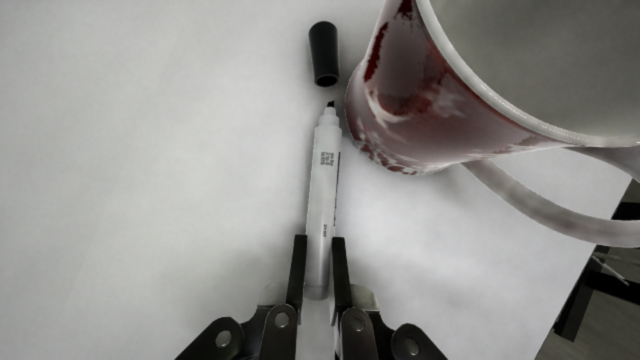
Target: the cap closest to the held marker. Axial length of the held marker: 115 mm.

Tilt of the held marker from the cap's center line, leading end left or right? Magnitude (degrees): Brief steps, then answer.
Leading end at (331, 101)
50 mm back along its center line: (325, 178)
If it were straight, that would be at (337, 179)
The difference has a component of 11.9 px left
At about 1.63 px/mm, that's 11.9 / 1.63 = 7.3 mm
Its tail end leans asin(7.3 / 50) = 8° that way, so its leading end points right
Final answer: 8° right
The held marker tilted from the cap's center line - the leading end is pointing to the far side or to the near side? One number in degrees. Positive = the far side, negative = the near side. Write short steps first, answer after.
If it were straight, the held marker would be seen about 67° from end-on
It's seen about 60° from end-on
Its tail end leans 67 - 60 = 7° to the near side, so its leading end points to the far side
Final answer: 7
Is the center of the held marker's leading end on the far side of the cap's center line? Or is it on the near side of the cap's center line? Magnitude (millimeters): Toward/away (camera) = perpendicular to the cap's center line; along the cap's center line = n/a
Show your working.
Leading end at (331, 101), cap at (327, 81)
Gap along the axis ≈ 14.0 mm
Pushed straight in, it lands at (330, 79)
Its miss has a component of 1.1 px to the near side
Scale that way ≈ 0.83 px/mm
Offset = 1.1 / 0.83 = 1.3 mm
Final answer: 1.3 mm to the near side
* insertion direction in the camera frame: [-0.07, -1.00, 0.04]
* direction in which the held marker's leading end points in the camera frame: [0.08, -0.99, 0.13]
